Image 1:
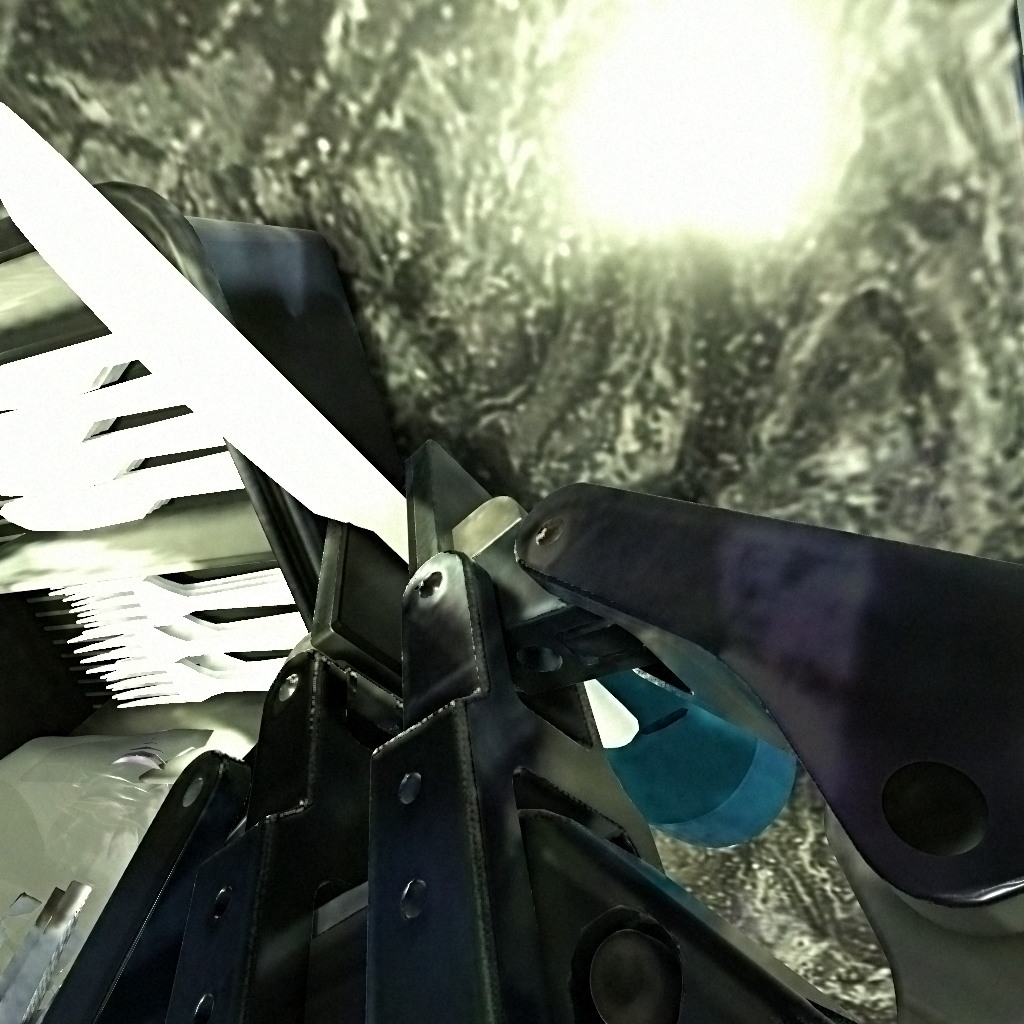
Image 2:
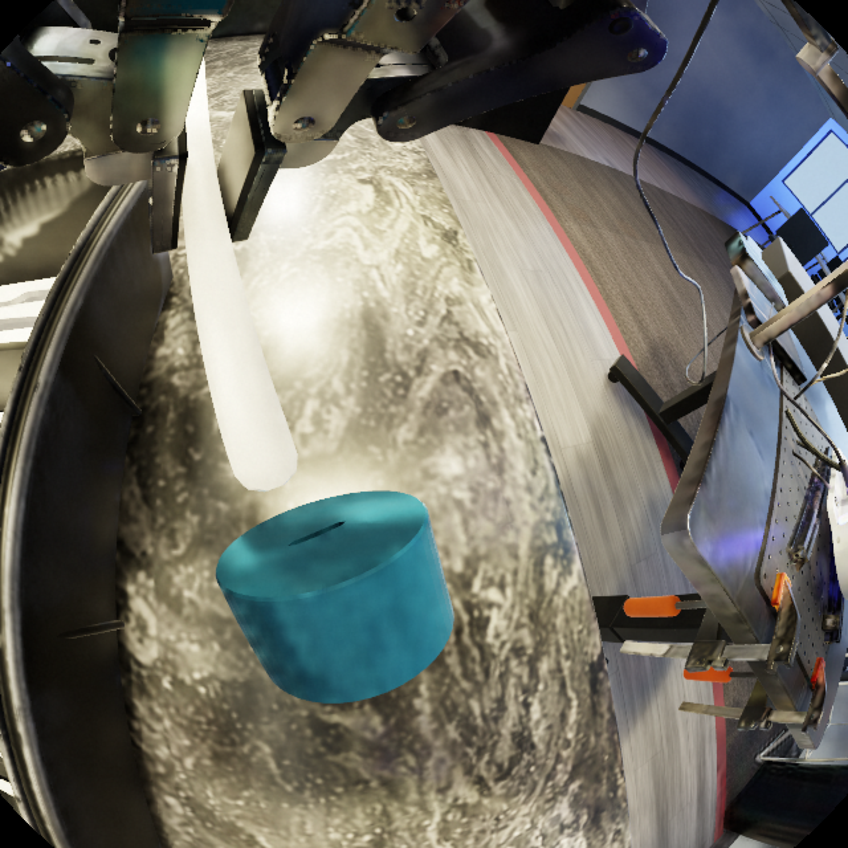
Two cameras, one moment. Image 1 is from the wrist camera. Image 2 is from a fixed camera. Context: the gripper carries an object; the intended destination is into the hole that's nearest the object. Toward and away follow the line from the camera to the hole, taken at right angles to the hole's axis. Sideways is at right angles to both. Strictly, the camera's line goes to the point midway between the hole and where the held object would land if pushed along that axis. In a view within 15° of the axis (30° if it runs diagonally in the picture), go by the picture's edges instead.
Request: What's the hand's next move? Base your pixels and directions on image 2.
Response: Swing the object's rear end 4° right and 14° towards the camera, pivoting on its leading end. Move the object 5 mm right and 8 mm away from the camera. Then slide it straight in.
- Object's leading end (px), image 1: (625, 742)
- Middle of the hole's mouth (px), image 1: (664, 722)
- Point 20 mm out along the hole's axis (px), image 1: (627, 695)
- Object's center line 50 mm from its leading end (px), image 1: (486, 615)
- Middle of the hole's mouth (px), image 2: (317, 533)
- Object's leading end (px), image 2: (275, 488)
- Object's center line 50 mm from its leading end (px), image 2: (206, 257)
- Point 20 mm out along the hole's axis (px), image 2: (288, 443)
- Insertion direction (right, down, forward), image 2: [0.23, 0.96, 0.18]
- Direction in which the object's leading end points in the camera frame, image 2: [0.37, 0.93, -0.02]
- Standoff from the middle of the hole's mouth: 14 mm
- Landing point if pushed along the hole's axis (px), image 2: (300, 555)
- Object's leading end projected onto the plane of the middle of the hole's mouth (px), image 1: (652, 759)
